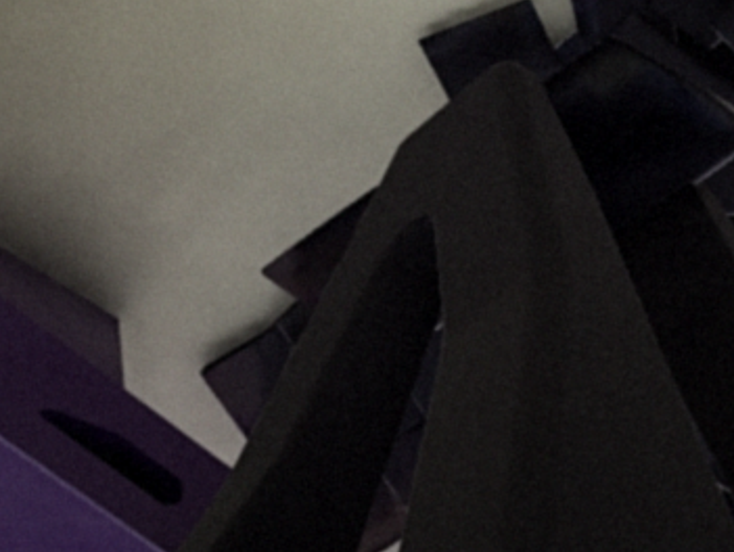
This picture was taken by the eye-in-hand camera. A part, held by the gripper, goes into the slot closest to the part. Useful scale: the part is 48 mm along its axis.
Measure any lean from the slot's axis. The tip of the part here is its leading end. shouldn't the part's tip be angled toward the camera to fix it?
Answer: yes

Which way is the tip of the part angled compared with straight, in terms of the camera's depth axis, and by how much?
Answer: Away from the camera, 3.4°

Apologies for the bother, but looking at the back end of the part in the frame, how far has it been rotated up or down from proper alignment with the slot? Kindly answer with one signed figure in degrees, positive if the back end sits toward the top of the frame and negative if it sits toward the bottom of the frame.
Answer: -1.6°

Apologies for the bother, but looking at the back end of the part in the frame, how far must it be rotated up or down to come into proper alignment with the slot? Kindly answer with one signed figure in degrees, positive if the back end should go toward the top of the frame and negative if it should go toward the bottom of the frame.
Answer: +1.6°

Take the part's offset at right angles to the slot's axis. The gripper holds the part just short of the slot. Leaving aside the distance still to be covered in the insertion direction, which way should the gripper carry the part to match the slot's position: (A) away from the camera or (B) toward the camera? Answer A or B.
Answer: B

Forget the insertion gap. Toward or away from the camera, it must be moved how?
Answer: Toward the camera
